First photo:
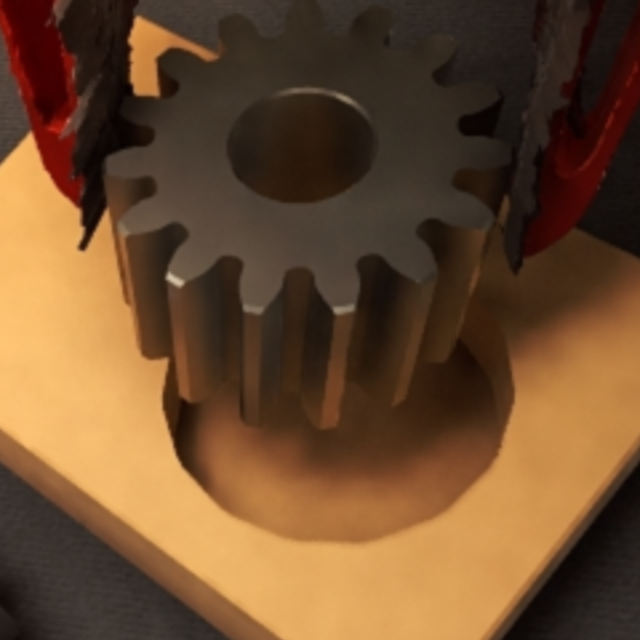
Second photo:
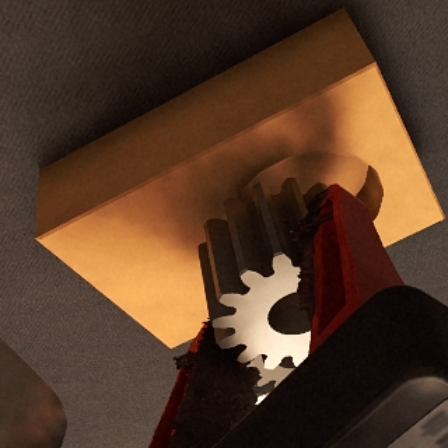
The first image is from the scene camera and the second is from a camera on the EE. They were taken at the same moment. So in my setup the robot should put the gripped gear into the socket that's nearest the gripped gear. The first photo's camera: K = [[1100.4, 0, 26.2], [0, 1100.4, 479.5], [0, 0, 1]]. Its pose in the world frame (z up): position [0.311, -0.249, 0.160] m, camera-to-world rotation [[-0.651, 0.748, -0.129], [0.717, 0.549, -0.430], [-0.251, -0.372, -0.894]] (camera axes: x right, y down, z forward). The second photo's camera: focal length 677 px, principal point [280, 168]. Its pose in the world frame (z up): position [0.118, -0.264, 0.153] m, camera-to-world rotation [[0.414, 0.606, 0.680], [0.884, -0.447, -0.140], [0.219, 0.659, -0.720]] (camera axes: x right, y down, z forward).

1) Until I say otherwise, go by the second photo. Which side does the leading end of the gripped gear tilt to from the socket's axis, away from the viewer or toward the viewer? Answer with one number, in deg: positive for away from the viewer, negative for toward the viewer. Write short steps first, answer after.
If it were straight, the gripped gear would be seen about 50° from end-on
It's seen about 45° from end-on
Its tail end leans 50 - 45 = 5° toward the viewer, so its leading end points away from the viewer
Answer: 5
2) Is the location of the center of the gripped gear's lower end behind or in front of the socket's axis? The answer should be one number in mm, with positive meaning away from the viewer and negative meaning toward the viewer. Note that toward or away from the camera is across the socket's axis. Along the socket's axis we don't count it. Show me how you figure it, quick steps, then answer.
The second photo: leading end at [277, 240], socket at [308, 211]
The first photo: leading end at [292, 283], socket at [331, 383]
Let g be the gap along the axis, d the offset away from the second photo's camera, and s the offset to the right in the second photo
s ≈ -10.4 mm
In the second photo it looks 4.5 mm out along the axis: 0.74 g + 0.67 d + 0.02 s = 4.5
In the first photo it looks 12.8 mm out along the axis: 0.45 g - 0.59 d - 0.67 s = 12.8
Solving: g = 9.1 mm, d = -3.0 mm
Answer: -3.0
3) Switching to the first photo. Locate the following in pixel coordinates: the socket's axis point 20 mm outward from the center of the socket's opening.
[330, 304]
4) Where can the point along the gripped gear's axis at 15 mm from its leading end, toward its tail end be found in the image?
[297, 208]
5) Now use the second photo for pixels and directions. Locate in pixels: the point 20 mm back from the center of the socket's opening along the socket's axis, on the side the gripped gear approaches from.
[327, 265]
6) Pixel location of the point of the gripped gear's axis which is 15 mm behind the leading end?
[289, 280]
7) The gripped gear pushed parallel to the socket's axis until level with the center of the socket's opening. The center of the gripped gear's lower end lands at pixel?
[270, 215]
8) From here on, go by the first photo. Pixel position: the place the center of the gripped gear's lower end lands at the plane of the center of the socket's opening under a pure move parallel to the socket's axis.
[294, 319]
